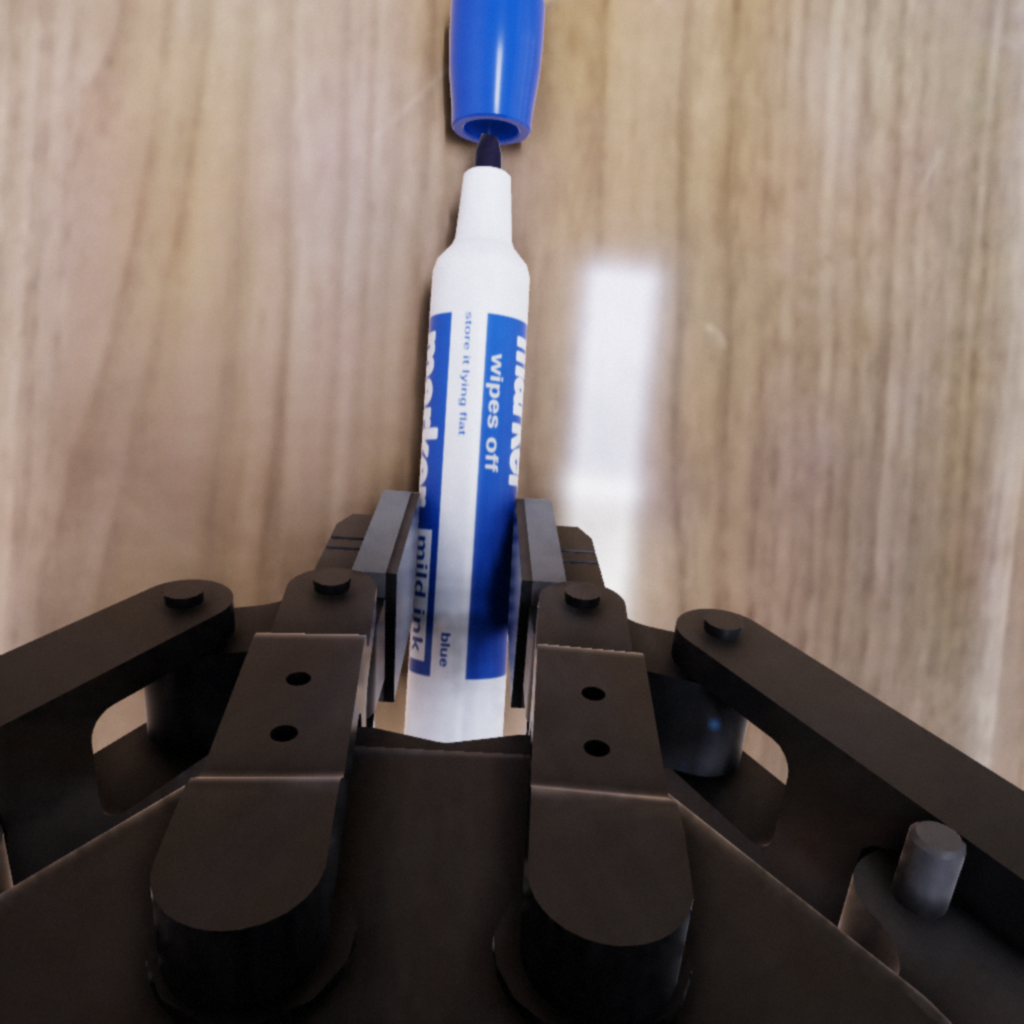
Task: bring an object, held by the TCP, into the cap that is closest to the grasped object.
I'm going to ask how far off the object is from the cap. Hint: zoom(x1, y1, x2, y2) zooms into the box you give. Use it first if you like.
zoom(340, 20, 640, 320)
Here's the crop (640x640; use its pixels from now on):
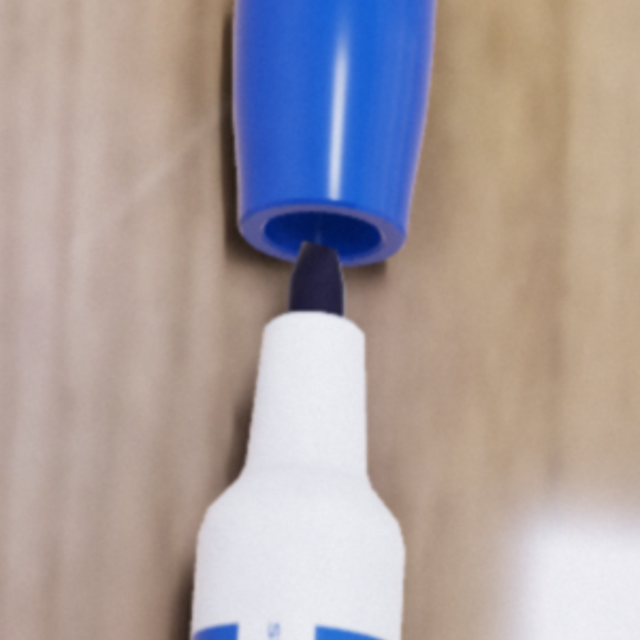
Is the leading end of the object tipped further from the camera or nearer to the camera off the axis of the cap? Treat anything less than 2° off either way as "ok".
further
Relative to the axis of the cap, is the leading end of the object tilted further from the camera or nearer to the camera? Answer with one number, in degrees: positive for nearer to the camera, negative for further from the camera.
-4
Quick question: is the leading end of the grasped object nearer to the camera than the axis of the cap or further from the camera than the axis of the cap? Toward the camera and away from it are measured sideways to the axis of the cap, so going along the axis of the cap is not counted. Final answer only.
nearer
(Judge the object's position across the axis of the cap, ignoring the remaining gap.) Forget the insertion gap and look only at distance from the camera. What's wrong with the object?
Too close to the camera.
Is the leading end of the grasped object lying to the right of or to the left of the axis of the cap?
left
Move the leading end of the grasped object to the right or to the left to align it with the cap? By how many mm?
right, 0.7 mm
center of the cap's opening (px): (322, 236)
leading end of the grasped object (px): (314, 235)
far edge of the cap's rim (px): (321, 258)
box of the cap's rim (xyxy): [264, 213, 381, 259]
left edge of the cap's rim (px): (263, 232)
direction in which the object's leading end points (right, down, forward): [0.06, -1.00, 0.01]
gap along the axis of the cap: 2.1 mm
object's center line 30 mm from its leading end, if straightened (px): (294, 582)
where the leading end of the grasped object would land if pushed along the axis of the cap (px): (315, 210)
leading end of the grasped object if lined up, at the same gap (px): (321, 260)
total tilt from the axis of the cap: 4°
